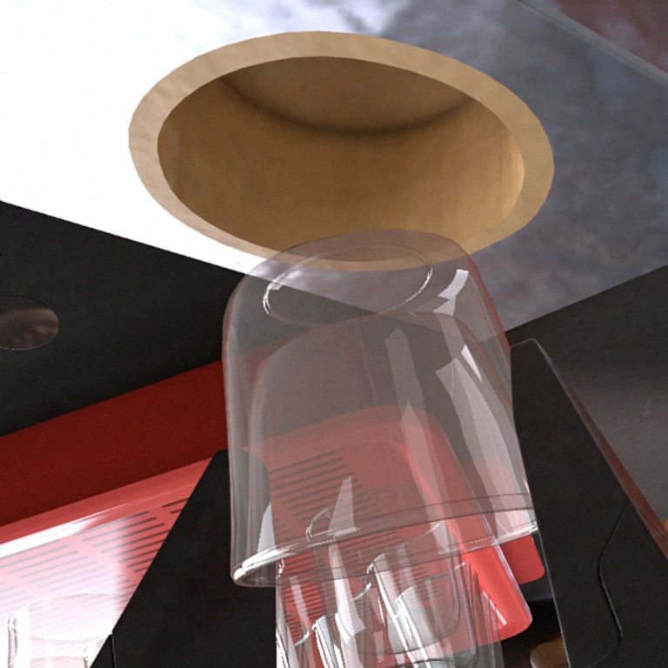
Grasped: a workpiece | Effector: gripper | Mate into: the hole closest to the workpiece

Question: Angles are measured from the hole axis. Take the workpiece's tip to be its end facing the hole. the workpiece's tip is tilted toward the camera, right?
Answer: no
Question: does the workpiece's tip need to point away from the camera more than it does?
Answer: no
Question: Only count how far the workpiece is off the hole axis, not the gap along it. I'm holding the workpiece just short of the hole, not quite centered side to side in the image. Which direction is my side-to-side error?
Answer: Rightward.
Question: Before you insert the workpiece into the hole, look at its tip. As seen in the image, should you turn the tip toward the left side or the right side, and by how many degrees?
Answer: The right side, 14 degrees
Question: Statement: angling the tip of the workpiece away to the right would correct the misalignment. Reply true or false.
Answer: true
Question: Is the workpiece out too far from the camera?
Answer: Yes
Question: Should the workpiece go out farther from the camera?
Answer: No
